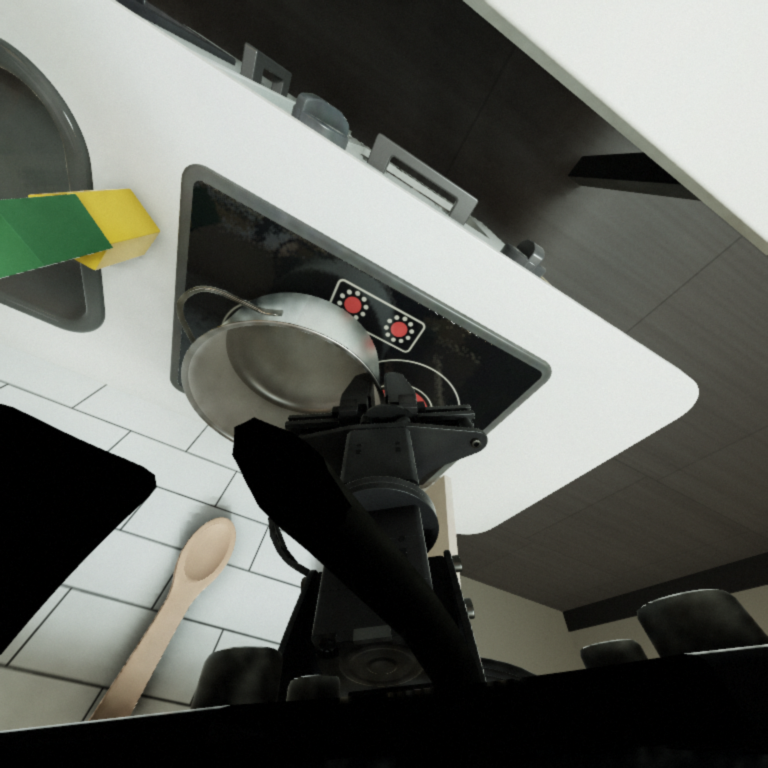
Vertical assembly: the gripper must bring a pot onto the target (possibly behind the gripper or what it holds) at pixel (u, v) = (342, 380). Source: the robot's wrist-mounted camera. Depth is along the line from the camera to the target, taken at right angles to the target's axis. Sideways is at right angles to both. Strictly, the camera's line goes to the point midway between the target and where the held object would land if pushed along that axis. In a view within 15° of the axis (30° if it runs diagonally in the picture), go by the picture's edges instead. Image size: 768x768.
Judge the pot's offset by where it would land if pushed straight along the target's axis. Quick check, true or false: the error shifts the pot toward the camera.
True
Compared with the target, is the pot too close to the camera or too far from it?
Too close
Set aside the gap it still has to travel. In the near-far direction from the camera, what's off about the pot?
It's too near the camera.
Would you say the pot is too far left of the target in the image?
Yes
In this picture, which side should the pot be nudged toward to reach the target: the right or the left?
It should be nudged toward the right.
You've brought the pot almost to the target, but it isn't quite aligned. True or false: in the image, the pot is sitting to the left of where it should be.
True
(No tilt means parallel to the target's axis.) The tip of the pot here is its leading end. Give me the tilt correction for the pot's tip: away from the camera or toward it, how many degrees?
Away from the camera, 3°
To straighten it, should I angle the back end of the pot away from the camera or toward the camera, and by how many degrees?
Toward the camera, 3 degrees
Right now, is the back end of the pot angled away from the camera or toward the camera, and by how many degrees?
Away from the camera, 3 degrees
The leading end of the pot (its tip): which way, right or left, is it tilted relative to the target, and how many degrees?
Left, 7°
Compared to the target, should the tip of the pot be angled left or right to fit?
Right.
